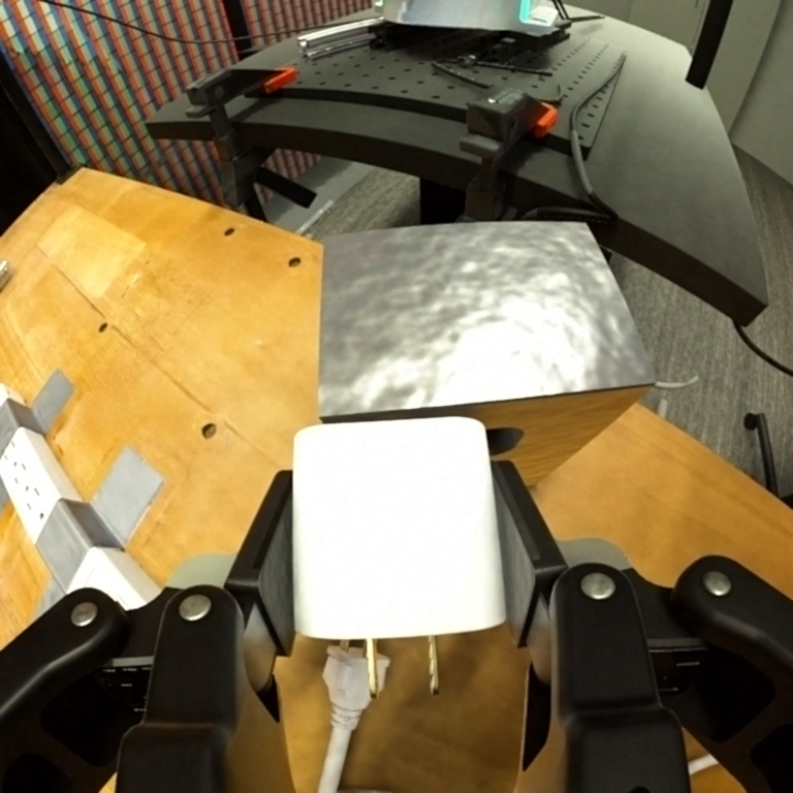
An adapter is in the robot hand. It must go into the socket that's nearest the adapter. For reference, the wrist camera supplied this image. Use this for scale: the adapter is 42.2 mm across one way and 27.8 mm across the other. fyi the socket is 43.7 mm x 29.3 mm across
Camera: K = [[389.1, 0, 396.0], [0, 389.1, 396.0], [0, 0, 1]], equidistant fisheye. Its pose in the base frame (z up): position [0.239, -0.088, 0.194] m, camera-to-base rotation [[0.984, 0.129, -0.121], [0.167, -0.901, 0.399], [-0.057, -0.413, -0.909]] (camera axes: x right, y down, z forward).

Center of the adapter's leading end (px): (390, 442)

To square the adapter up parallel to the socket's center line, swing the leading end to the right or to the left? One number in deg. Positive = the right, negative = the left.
-1

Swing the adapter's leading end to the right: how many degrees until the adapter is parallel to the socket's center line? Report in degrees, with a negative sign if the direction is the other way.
-1

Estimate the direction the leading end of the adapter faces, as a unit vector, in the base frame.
[-0.22, 0.97, -0.02]

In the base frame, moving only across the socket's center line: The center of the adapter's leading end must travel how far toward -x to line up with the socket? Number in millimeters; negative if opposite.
-15.2

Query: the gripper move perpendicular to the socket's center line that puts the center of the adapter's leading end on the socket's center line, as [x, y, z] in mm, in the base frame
[15.2, 3.8, -24.1]

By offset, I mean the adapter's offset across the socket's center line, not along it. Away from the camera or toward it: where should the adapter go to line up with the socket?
Away from it

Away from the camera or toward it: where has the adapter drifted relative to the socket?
Toward it

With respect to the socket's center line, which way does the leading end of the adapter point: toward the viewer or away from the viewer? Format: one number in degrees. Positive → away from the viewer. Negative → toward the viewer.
+1
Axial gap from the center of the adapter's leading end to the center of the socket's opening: 4.1 mm
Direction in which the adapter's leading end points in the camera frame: [-0.06, -0.90, 0.43]
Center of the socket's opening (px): (448, 449)

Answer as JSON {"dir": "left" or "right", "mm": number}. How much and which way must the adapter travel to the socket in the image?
{"dir": "right", "mm": 14.8}
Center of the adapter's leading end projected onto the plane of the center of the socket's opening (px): (389, 426)

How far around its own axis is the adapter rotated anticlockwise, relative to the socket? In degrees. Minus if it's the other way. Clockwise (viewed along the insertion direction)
-3
